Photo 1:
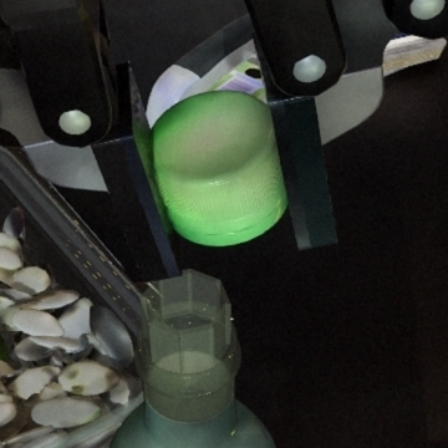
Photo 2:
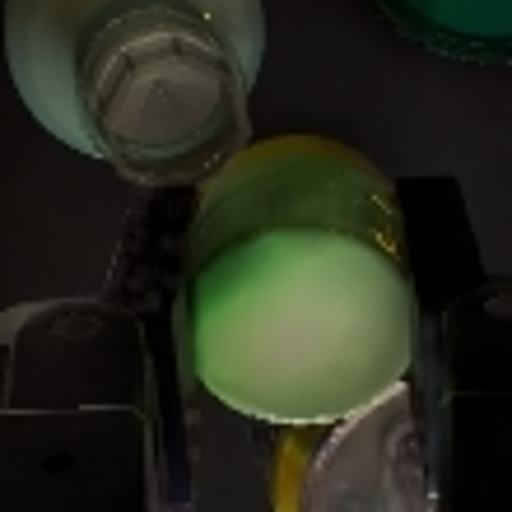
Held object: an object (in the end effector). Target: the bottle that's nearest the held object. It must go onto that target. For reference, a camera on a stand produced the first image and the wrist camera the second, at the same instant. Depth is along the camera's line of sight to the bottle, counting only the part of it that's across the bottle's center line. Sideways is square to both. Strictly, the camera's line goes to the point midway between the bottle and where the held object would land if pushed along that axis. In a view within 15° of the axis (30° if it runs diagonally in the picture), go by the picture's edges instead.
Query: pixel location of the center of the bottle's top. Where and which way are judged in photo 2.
(177, 127)

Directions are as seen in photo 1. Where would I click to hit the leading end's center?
(227, 197)

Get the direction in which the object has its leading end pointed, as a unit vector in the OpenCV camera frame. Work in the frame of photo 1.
[0.25, 0.64, 0.73]

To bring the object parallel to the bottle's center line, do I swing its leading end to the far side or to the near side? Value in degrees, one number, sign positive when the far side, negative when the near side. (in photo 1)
-7

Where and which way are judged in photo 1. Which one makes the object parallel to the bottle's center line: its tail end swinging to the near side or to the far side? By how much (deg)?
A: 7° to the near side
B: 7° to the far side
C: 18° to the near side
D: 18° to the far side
B

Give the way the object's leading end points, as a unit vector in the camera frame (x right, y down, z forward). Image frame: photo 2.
[-0.07, -0.21, 0.97]

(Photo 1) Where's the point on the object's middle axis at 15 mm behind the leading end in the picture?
(212, 143)

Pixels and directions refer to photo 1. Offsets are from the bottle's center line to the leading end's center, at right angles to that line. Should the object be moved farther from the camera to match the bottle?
Yes

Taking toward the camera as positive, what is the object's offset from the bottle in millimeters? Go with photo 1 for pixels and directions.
6.1 mm

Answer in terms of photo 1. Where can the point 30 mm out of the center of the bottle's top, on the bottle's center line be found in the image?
(180, 202)

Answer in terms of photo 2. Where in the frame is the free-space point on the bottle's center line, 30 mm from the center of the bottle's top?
(207, 191)

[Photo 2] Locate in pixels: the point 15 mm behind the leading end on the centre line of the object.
(300, 316)

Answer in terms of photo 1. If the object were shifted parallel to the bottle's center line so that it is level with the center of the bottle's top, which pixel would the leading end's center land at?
(227, 320)

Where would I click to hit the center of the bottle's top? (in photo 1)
(185, 300)

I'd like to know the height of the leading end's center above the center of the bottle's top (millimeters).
36.3 mm

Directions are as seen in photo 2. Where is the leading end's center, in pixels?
(297, 254)

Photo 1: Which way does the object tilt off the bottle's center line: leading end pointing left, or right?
Right

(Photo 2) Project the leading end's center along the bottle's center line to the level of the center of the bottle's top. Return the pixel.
(245, 167)

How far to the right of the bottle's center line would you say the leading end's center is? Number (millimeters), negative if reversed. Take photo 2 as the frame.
5.8

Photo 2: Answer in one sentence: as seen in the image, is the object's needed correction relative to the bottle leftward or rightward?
Its needed correction is leftward.
